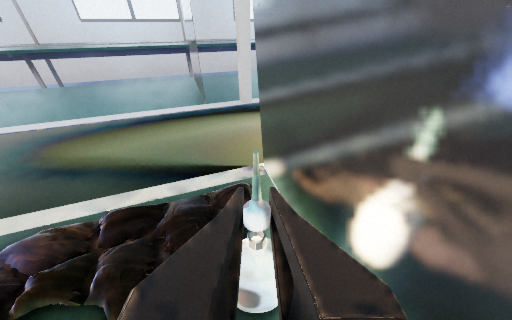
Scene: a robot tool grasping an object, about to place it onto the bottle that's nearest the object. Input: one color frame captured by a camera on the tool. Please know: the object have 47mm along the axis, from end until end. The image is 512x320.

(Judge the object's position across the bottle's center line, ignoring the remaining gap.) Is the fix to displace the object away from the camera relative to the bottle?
Yes
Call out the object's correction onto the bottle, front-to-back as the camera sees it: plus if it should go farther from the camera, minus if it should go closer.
+2.7 mm
